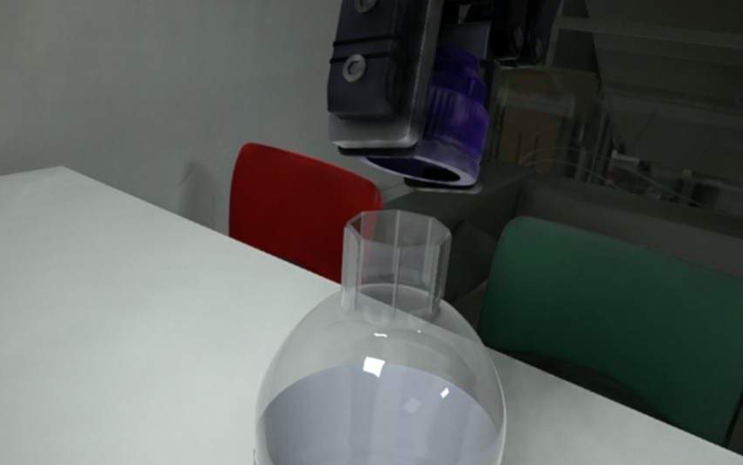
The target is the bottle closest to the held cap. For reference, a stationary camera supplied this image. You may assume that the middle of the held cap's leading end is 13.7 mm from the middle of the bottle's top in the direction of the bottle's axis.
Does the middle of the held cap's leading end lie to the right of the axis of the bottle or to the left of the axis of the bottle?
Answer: right

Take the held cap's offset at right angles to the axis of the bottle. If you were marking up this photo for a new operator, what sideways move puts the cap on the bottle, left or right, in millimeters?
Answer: Left, 2 mm

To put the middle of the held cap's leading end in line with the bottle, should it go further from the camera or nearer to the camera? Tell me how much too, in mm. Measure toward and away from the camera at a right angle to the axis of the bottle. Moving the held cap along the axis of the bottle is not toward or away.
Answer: nearer, 6 mm

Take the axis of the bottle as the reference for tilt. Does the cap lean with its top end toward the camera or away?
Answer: away

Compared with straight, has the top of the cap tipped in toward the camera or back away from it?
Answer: It has tipped 26 degrees back away from the camera.

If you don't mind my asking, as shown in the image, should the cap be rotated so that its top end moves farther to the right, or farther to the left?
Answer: Its top end should move 8° farther to the left.

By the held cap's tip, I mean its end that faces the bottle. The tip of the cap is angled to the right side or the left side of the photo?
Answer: It is angled to the left side.

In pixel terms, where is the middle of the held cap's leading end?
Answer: (412, 168)

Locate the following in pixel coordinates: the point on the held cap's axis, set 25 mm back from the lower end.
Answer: (435, 72)

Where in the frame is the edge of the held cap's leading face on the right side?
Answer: (475, 183)

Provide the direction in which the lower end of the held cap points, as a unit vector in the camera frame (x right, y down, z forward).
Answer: [-0.23, 0.97, -0.03]

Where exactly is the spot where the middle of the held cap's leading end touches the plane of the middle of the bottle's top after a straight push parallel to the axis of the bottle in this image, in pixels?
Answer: (407, 219)

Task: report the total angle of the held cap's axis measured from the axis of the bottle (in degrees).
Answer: 27°
